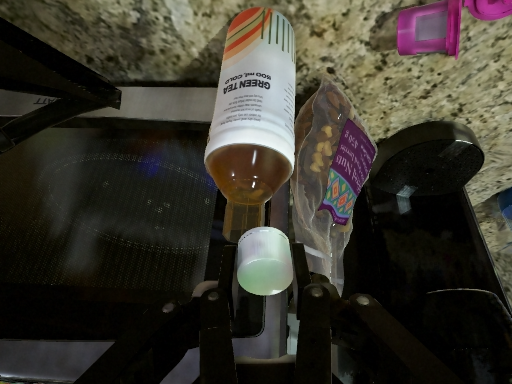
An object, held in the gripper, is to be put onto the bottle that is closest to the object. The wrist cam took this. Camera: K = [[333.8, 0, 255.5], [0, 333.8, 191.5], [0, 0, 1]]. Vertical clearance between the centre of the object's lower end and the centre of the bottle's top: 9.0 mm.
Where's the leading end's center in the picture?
(263, 245)

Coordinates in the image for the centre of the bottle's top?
(243, 236)

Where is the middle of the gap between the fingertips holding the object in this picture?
(264, 256)

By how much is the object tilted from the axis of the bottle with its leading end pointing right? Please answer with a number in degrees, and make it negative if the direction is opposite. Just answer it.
-2

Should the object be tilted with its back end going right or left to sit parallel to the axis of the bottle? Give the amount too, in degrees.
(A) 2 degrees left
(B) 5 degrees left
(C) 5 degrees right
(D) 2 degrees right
A

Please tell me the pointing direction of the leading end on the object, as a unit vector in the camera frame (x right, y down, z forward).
[0.01, -0.60, 0.80]

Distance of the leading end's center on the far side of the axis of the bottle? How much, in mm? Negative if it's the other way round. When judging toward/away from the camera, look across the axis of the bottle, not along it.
-10

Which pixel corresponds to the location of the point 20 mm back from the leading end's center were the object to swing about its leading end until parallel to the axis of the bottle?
(261, 279)

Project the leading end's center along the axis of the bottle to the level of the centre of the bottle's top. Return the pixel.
(264, 231)

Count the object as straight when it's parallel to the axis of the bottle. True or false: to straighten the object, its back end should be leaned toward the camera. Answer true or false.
false

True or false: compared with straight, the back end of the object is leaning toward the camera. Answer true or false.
true

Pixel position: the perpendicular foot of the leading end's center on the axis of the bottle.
(241, 250)
